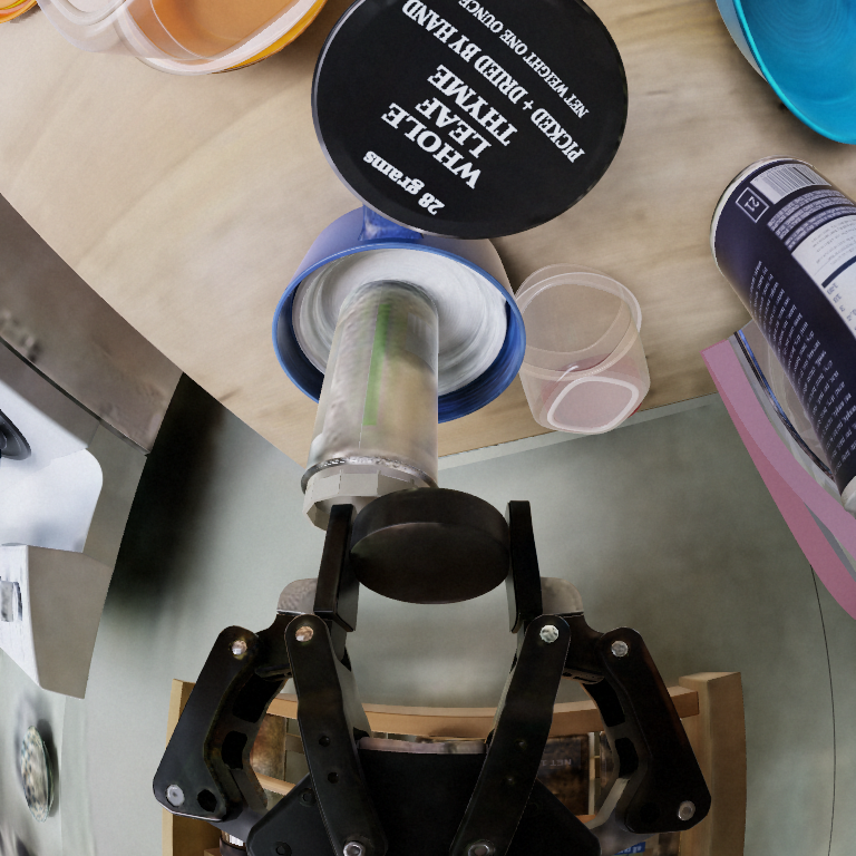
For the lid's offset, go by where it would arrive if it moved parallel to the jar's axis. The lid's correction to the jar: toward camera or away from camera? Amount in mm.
Away from camera, 4.8 mm.
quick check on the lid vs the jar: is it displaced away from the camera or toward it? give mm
toward the camera, 4.8 mm
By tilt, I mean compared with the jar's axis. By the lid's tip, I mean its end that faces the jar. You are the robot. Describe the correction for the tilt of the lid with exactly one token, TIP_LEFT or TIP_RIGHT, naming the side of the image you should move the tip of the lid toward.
TIP_LEFT
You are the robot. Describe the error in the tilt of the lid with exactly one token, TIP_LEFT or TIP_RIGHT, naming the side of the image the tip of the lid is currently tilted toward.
TIP_RIGHT
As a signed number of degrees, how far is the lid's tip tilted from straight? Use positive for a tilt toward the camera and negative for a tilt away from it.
-14°
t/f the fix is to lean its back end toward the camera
false
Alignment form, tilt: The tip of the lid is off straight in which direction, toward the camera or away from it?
The tip is off straight by 14° away from the camera.
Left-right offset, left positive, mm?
-21.0 mm
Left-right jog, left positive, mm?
21.0 mm
